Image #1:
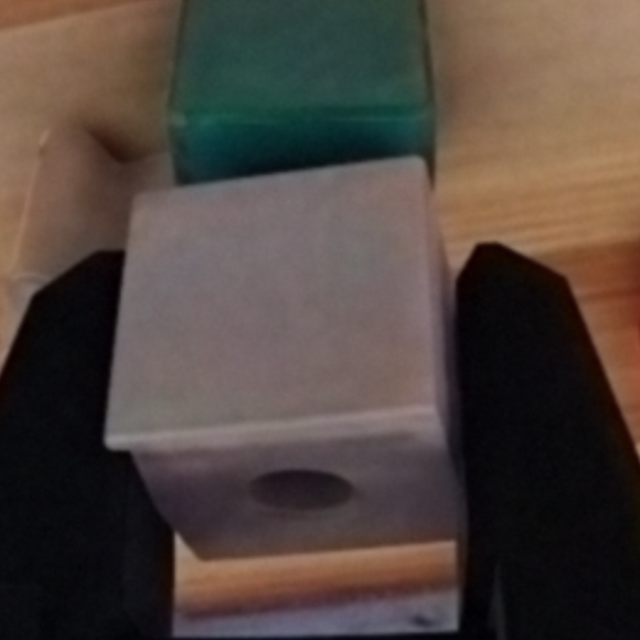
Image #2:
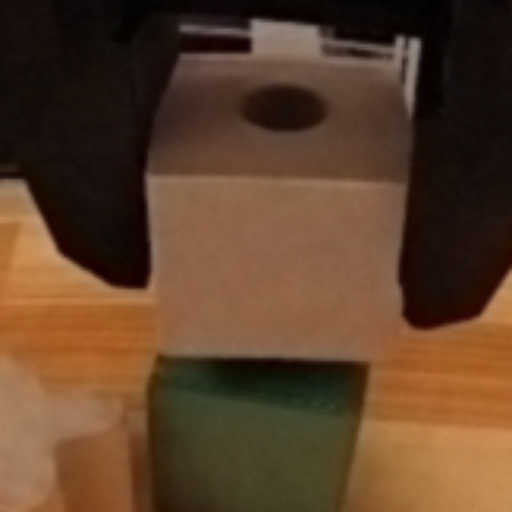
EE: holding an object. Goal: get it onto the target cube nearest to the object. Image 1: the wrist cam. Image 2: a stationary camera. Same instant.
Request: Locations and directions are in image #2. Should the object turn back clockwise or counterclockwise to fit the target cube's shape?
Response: clockwise
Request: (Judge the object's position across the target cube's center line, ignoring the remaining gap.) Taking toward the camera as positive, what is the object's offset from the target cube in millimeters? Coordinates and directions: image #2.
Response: -0.8 mm
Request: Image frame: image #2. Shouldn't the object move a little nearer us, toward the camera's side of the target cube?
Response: Yes
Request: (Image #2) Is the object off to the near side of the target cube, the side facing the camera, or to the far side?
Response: far
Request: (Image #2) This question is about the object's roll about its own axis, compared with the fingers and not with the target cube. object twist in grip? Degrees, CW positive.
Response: -9°
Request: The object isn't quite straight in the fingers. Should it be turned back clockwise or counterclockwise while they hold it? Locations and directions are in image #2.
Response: It should be turned back clockwise, 9 degrees.
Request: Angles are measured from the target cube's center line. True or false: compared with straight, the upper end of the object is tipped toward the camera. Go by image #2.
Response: True
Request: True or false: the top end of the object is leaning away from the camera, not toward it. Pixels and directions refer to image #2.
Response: False
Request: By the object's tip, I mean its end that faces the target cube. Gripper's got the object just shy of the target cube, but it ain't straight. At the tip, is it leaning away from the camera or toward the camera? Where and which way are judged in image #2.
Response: Away
